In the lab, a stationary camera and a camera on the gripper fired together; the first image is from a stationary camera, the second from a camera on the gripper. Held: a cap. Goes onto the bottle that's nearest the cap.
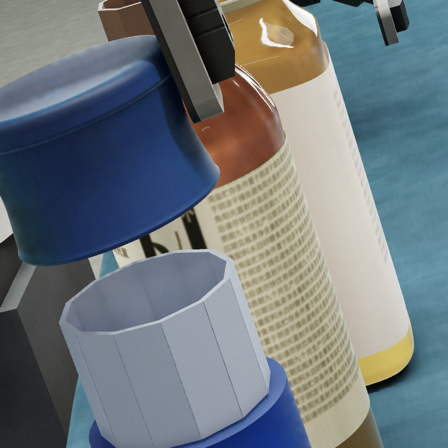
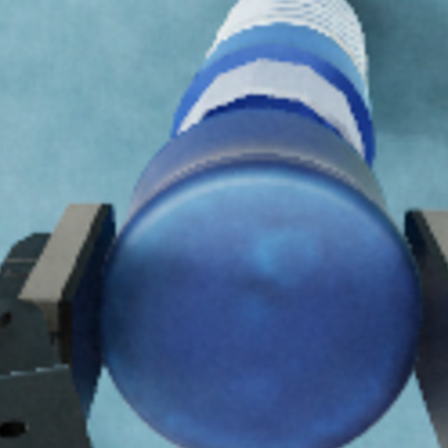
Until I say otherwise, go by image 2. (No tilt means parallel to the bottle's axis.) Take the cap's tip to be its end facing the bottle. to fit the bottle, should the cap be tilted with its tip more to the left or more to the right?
right
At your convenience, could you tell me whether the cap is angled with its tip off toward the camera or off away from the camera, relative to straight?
Toward
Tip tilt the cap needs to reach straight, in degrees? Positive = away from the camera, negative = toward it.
+1.9°
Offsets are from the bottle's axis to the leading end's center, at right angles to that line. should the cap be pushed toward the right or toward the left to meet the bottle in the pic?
toward the left
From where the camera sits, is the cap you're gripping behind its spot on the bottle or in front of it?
Behind
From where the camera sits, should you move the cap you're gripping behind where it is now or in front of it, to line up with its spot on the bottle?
In front
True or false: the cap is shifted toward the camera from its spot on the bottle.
False
